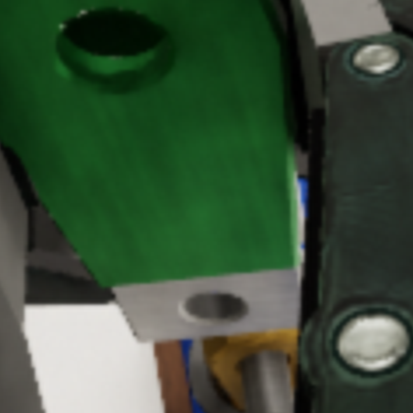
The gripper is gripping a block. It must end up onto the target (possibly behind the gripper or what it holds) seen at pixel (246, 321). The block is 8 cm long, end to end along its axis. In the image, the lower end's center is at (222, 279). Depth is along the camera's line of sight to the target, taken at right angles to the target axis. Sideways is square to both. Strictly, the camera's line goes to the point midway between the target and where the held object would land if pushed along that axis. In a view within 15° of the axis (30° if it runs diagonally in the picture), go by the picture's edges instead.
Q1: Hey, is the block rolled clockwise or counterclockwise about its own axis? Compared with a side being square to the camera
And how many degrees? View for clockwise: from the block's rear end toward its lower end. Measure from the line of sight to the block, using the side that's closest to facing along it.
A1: clockwise, 14°
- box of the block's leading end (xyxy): [136, 215, 313, 345]
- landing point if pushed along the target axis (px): (244, 320)
